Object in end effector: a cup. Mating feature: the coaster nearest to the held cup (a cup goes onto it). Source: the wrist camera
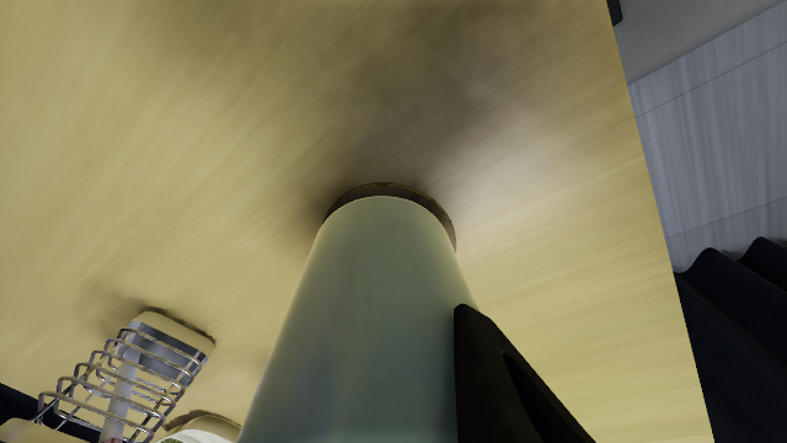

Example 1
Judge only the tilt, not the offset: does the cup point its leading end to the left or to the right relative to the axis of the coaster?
Left
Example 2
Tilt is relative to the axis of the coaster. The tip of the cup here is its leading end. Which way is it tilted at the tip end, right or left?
left
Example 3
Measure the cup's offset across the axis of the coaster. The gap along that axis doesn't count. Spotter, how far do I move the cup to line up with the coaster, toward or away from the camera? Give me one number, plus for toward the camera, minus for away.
-5 mm
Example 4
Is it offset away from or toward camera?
Toward
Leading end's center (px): (383, 254)
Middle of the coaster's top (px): (386, 248)
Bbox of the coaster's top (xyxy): [320, 184, 456, 296]
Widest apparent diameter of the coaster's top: 137 px
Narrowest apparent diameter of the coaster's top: 110 px
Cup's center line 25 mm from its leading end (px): (383, 284)
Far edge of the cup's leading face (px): (373, 299)
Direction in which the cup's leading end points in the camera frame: [-0.04, -0.52, 0.85]
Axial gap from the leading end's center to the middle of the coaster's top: 13 mm
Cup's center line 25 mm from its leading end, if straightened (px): (375, 284)
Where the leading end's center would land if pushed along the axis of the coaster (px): (385, 241)
